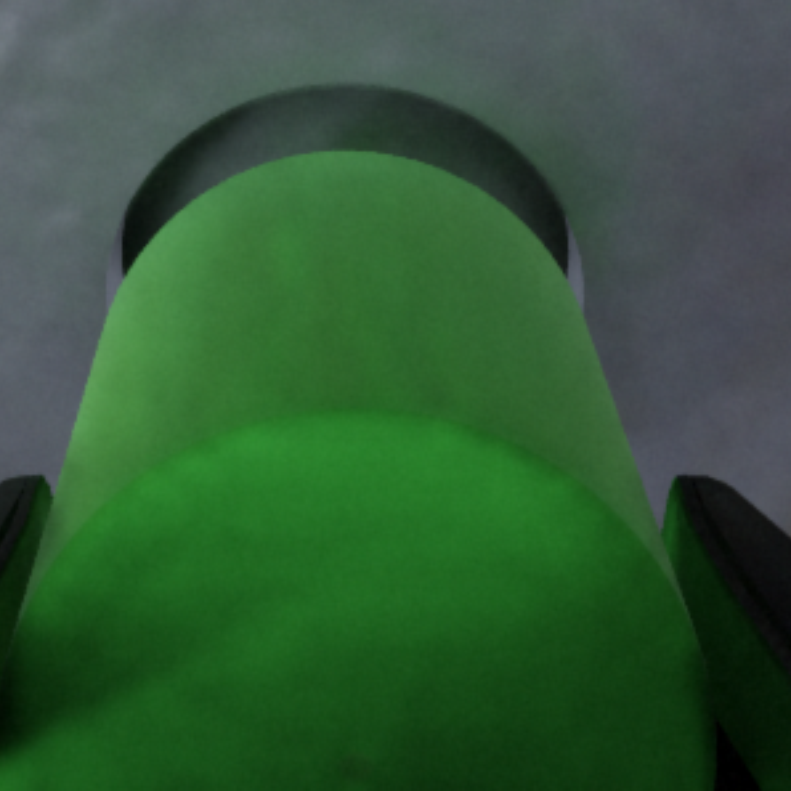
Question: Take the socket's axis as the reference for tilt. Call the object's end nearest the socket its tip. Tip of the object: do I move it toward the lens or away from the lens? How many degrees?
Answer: Toward the lens, 17°
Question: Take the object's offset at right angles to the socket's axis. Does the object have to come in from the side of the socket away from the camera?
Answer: Yes
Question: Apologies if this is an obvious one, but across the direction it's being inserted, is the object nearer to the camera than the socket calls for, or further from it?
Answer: further
